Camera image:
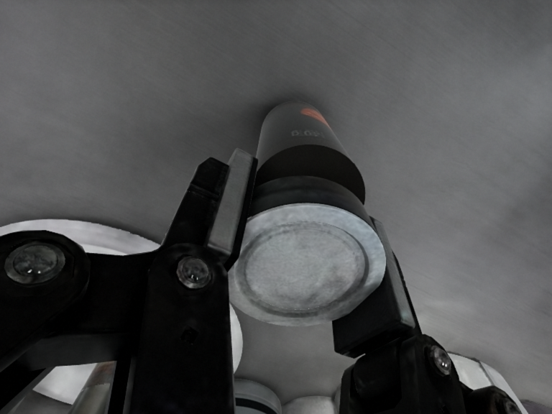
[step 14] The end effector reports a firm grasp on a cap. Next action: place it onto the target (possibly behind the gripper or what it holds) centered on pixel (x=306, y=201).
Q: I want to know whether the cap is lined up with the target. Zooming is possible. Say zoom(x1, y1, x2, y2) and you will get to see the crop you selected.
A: zoom(150, 100, 390, 340)
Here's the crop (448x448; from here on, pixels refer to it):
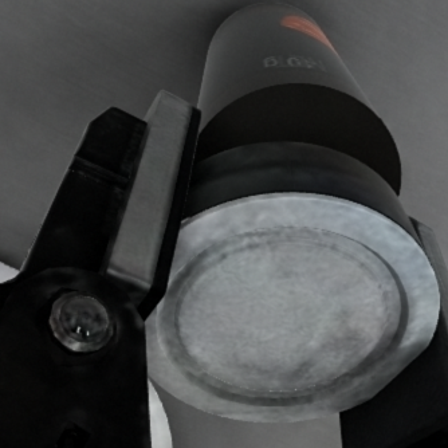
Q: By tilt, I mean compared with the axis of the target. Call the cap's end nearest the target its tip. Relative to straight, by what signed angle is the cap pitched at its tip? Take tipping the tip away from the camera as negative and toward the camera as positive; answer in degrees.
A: +5°
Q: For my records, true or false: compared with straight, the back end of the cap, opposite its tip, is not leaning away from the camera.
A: False
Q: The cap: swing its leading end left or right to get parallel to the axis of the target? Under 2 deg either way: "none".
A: none
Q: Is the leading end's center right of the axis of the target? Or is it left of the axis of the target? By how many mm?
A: left, 4.6 mm
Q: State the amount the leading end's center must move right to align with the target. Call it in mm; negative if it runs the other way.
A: 4.6
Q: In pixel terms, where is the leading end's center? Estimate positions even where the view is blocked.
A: [274, 262]
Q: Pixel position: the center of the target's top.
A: [291, 189]
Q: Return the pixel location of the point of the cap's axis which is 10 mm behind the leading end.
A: [279, 311]
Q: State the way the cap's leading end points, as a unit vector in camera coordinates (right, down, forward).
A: [-0.01, -0.55, 0.84]
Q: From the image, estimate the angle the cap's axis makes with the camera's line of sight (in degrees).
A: 40 deg
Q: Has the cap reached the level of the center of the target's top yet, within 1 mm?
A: no
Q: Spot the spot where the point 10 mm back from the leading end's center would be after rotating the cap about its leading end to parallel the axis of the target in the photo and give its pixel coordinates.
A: [278, 306]
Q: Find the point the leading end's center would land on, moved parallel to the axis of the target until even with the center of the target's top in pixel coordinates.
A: [266, 191]
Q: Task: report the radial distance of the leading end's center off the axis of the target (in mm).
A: 4.6 mm
